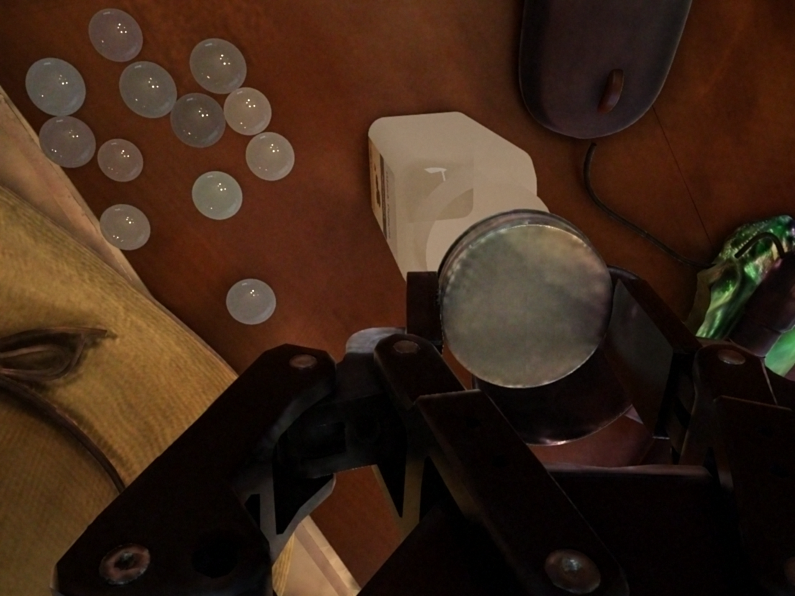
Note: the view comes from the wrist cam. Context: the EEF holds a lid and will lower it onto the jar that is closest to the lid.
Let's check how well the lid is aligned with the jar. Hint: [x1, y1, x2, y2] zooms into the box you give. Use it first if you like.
[330, 110, 680, 460]
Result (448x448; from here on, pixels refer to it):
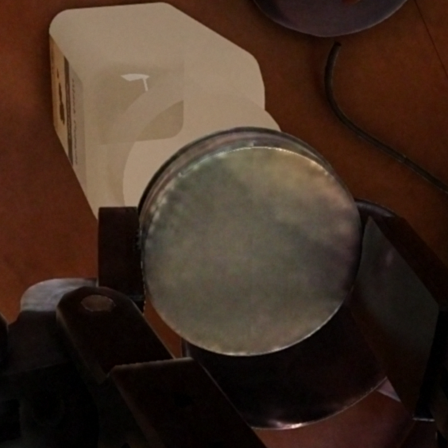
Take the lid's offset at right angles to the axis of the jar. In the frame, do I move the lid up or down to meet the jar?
up
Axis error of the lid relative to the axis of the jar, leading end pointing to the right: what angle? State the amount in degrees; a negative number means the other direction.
9.3
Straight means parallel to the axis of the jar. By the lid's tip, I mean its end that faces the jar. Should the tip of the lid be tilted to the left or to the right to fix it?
The tip should be tilted to the left.
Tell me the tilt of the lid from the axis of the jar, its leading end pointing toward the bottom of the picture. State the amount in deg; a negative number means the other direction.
6.8
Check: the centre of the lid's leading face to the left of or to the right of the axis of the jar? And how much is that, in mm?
right, 1 mm
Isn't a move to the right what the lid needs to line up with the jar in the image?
No
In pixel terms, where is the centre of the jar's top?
(206, 178)
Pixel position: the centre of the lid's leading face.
(240, 235)
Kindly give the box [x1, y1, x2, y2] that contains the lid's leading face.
[132, 126, 348, 336]
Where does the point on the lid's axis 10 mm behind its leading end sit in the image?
(250, 252)
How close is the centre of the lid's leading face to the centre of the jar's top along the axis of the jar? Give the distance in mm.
20 mm
